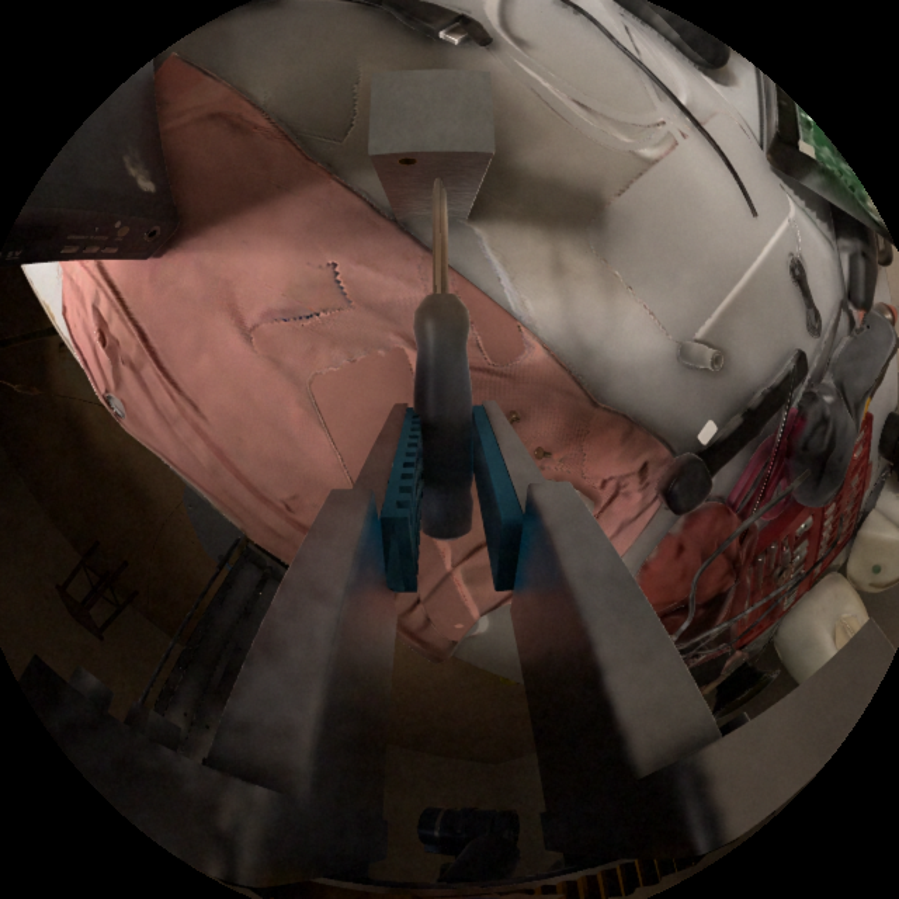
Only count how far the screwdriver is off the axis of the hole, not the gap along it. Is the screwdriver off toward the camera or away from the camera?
away from the camera
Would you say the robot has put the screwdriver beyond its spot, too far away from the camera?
Yes
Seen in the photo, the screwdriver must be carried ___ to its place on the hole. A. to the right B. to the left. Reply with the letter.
B
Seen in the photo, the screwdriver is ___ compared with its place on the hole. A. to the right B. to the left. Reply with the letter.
A
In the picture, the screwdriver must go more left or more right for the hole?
More left
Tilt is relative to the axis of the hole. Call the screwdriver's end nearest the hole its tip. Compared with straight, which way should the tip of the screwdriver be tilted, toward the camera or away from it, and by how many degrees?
Toward the camera, 11°
